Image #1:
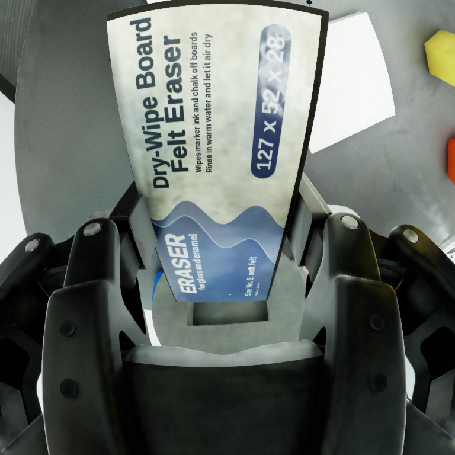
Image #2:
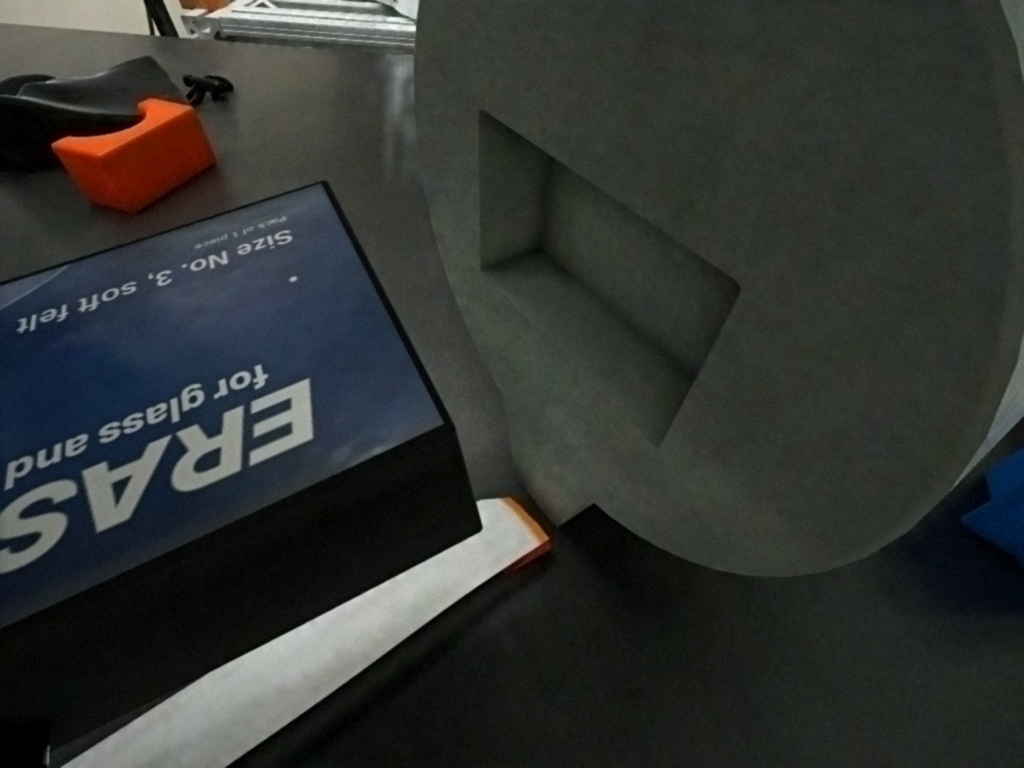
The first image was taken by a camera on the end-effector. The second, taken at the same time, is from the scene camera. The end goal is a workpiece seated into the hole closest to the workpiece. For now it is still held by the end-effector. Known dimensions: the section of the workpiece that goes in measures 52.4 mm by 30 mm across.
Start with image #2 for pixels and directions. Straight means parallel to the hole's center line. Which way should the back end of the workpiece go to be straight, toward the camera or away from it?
Toward the camera, by 9°.
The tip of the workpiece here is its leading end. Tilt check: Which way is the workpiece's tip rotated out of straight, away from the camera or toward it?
The tip is rotated 9° toward the camera.
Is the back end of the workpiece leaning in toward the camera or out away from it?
away
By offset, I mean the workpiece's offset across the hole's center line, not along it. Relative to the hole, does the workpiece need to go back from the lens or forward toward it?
Forward toward the lens, 1.0 mm.
